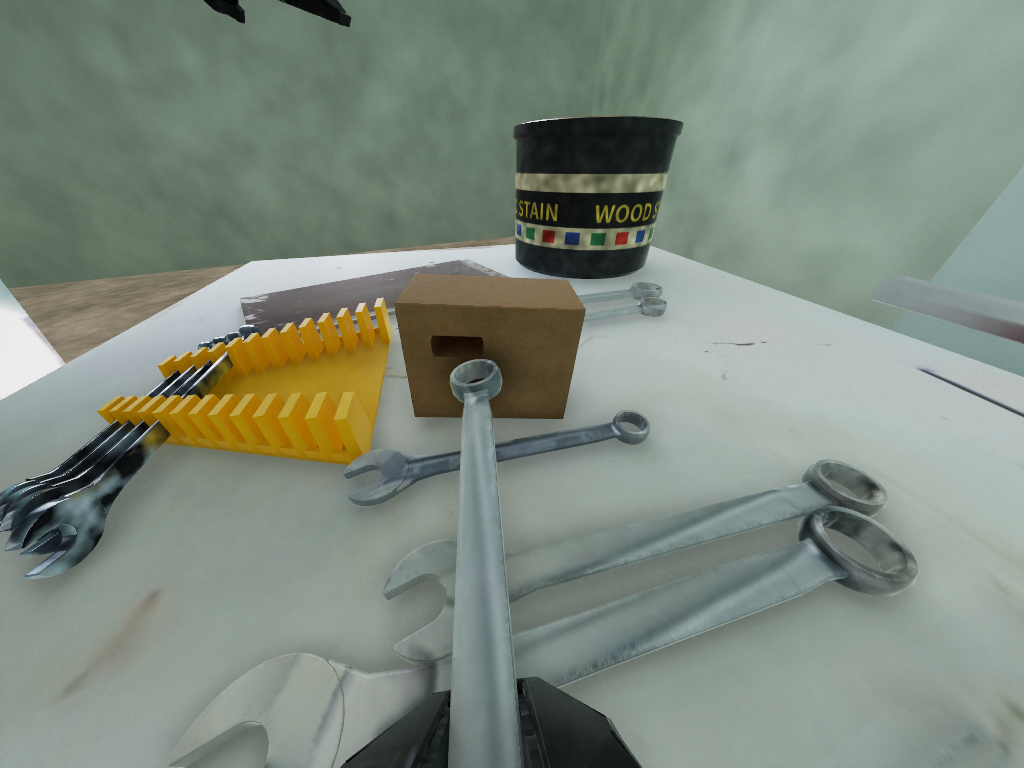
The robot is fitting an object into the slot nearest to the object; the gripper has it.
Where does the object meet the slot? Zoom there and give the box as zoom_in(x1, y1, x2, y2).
zoom_in(320, 310, 560, 550)
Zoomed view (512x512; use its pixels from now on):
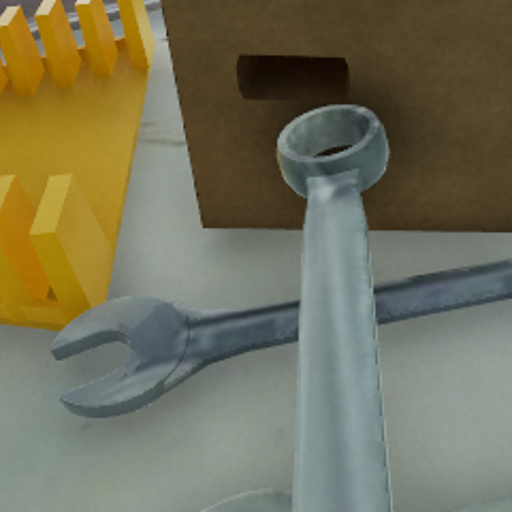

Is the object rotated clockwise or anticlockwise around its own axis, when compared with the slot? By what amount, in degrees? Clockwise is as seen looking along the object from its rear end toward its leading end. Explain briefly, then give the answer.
Across its leading end, its midline runs from (305, 127) to (360, 117)
Matched to the slot, that would run from (304, 122) to (360, 121)
So it's rolled about 12° anticlockwise
Answer: anticlockwise, 12 degrees

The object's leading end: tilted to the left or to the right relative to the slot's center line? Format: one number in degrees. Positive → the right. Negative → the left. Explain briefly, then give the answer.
Leading end at (332, 122)
50 mm back along its center line: (336, 354)
If it were straight, that would be at (306, 362)
The difference has a component of 28.4 px to the right
At about 8.9 px/mm, that's 28.4 / 8.9 = 3.2 mm
Its rear end leans asin(3.2 / 50) = 4° that way, so its leading end points to the left
Answer: -4

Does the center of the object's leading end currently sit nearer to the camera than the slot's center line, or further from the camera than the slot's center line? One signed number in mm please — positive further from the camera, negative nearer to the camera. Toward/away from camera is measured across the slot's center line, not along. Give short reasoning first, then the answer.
Leading end at (332, 122), slot at (293, 78)
Gap along the axis ≈ 3.0 mm
Pushed straight in, it lands at (333, 113)
Its miss has a component of 26.9 px further from the camera
Scale that way ≈ 4.86 px/mm
Offset = 26.9 / 4.86 = 5.5 mm
Answer: 5.5

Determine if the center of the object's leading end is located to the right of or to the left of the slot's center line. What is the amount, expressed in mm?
right, 7.9 mm

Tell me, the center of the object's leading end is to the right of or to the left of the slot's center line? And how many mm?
right, 7.9 mm

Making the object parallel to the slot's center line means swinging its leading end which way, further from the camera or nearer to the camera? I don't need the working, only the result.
nearer
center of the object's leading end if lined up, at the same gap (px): (291, 87)
